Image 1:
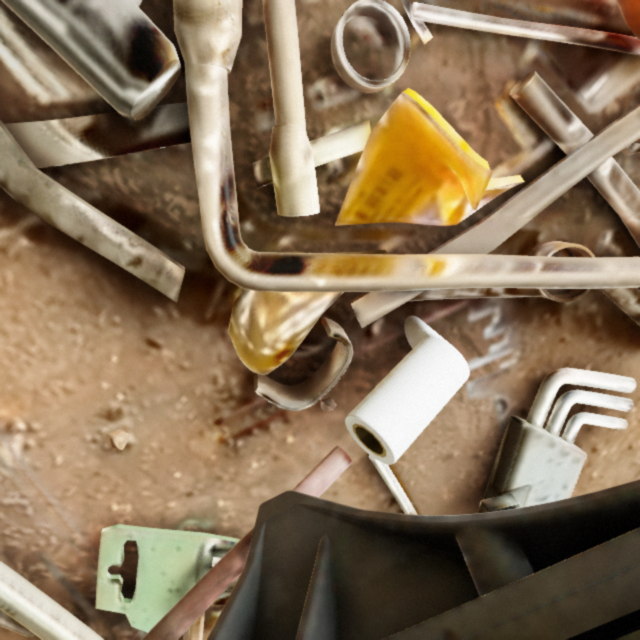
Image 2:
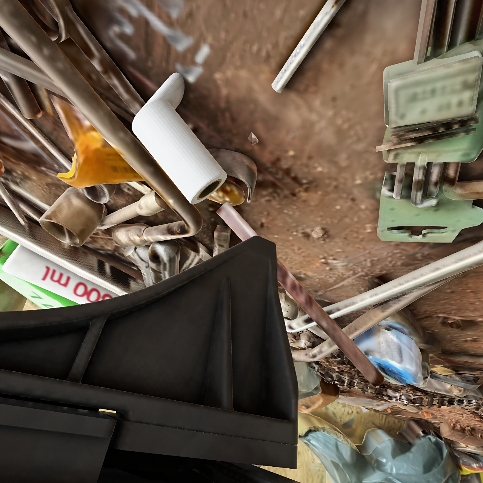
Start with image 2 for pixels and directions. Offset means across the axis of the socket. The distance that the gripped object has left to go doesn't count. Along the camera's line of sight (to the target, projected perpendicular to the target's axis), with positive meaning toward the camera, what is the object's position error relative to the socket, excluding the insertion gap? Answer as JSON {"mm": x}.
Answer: {"mm": -3}

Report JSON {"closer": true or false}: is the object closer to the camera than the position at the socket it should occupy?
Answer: {"closer": false}

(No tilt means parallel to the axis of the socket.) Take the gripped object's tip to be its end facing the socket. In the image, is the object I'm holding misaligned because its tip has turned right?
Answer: No

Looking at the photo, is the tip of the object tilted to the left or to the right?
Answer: To the left.

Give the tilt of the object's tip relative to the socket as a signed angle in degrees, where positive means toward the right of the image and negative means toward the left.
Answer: -3°

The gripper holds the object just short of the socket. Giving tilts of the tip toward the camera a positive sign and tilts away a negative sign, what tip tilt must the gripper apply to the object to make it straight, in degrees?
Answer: -2°
